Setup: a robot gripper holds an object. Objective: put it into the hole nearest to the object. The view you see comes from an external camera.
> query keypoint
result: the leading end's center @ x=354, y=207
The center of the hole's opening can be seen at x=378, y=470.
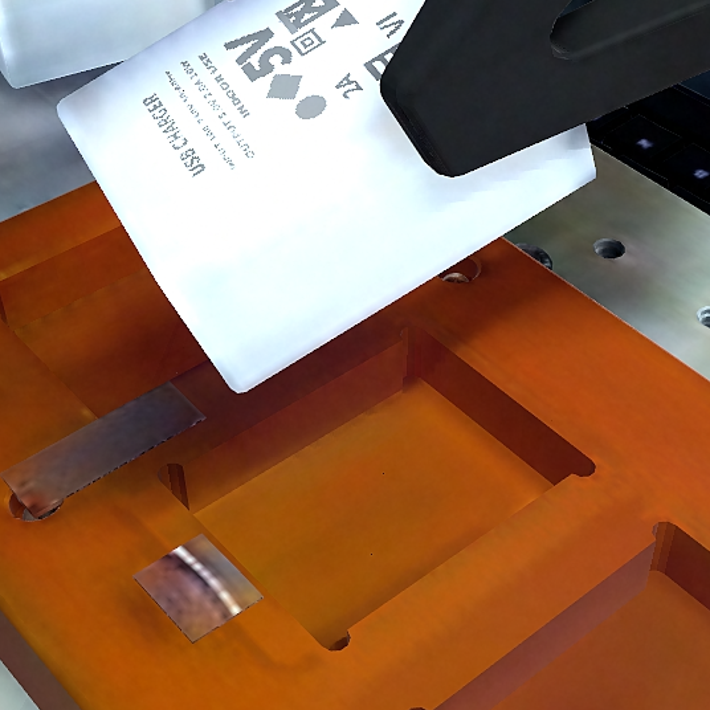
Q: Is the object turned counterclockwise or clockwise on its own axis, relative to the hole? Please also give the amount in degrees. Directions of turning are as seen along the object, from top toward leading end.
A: Clockwise, 13.3°
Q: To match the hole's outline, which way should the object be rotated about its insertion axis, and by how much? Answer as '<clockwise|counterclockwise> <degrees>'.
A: counterclockwise 13.3
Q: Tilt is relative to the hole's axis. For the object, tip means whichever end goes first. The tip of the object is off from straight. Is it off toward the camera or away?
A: away
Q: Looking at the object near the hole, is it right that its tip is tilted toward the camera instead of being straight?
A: No
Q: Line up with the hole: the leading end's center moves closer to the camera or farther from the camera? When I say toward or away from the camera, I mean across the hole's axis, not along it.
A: Closer
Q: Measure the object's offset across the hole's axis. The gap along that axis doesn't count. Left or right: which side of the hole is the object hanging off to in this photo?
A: left
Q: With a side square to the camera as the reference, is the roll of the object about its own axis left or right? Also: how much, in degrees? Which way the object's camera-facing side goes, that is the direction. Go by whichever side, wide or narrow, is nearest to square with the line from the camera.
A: Right, 10.1°
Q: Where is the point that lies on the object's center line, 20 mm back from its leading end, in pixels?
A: x=299, y=83
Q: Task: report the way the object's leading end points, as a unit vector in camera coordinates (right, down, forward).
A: [0.24, 0.53, 0.81]
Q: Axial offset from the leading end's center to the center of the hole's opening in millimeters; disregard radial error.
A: 41.1 mm
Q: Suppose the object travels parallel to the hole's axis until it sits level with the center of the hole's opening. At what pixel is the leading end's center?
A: x=358, y=449
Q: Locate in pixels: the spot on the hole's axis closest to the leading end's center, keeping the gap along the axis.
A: x=378, y=228
